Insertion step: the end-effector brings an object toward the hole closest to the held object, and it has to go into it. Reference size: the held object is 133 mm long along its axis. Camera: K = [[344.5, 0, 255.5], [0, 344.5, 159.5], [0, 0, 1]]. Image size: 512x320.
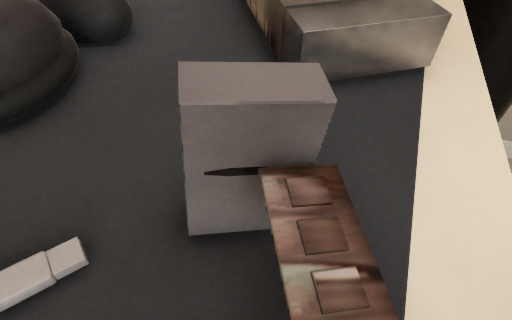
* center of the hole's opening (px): (246, 171)
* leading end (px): (297, 166)
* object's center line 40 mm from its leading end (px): (333, 280)
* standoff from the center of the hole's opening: 1.7 mm
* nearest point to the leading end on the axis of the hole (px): (246, 175)
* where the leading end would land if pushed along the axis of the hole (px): (296, 162)
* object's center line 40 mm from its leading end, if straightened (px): (332, 279)

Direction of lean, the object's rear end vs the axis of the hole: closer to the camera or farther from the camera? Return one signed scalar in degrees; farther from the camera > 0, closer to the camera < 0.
1
